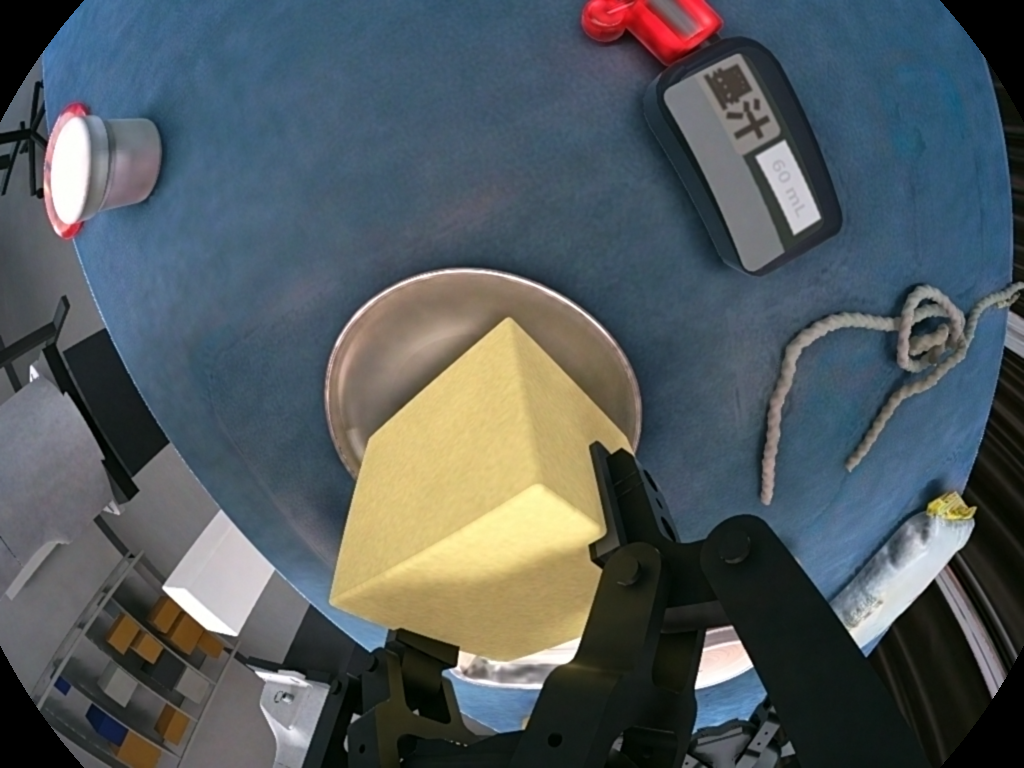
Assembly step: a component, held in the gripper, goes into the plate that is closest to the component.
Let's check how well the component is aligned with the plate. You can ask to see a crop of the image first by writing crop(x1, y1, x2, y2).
crop(230, 30, 810, 610)
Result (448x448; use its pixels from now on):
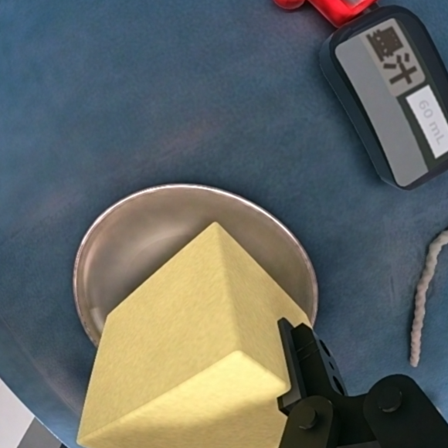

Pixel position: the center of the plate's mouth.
(187, 315)

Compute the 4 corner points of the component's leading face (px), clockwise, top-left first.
(106, 314), (215, 219), (306, 314), (205, 378)

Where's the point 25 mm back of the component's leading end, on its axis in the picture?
(212, 355)

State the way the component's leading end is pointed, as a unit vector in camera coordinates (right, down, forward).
[-0.08, -0.55, 0.83]

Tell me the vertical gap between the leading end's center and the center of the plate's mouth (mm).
11.1

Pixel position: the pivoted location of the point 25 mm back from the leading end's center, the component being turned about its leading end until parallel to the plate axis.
(202, 350)

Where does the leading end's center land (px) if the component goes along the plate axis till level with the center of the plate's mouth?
(211, 303)

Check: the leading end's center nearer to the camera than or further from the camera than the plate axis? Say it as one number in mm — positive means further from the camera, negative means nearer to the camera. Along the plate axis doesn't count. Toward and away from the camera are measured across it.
-11.2

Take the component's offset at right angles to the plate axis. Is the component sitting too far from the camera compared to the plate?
No

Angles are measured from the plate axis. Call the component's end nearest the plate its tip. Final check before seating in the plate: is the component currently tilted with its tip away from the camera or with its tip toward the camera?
It is tilted with its tip 4° toward the camera.

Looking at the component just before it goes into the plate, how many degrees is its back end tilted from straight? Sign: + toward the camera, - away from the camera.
-4°

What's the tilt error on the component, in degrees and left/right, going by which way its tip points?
11° left

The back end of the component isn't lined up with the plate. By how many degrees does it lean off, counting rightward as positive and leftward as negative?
+11°
